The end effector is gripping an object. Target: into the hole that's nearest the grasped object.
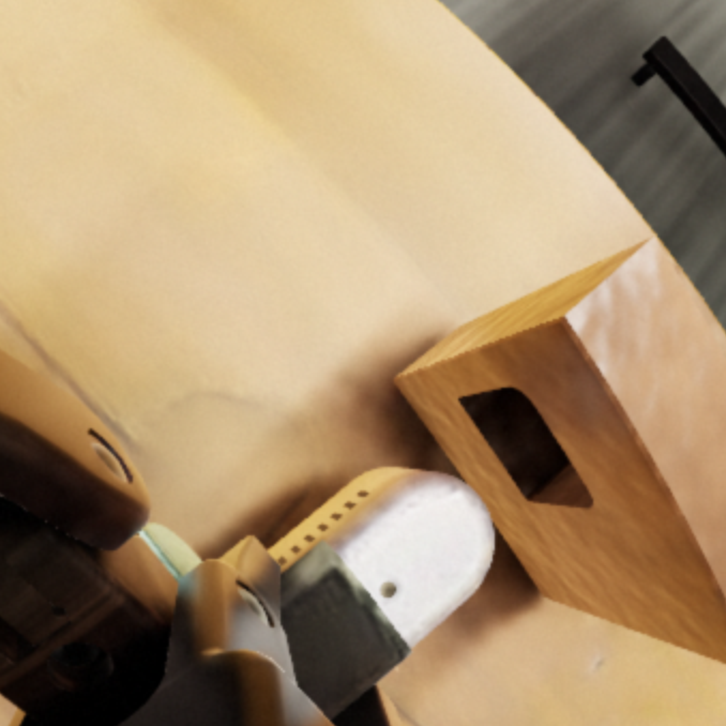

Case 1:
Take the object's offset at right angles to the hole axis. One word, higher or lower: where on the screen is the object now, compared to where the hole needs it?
higher

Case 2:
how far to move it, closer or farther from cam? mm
closer, 1.6 mm

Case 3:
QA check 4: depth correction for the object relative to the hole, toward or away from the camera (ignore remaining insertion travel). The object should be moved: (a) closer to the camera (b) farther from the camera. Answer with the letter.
a
